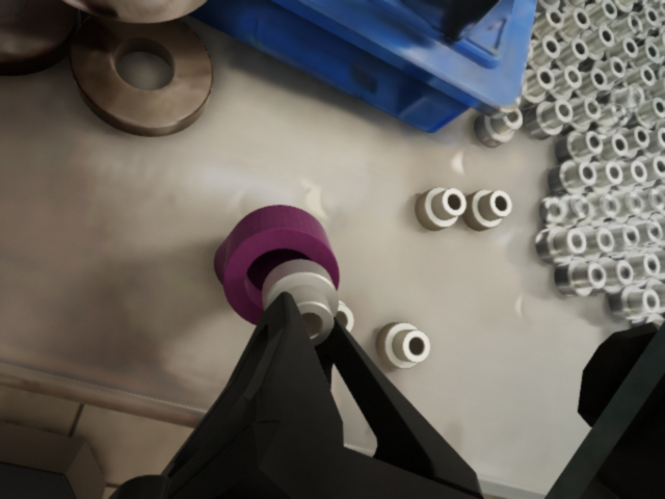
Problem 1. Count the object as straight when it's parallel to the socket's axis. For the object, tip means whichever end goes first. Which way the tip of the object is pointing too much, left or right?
It points too much to the left.
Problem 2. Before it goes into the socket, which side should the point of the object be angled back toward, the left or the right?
It should be angled back toward the right.
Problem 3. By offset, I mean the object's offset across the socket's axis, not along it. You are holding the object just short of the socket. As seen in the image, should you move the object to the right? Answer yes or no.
No
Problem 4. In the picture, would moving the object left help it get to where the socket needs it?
Yes
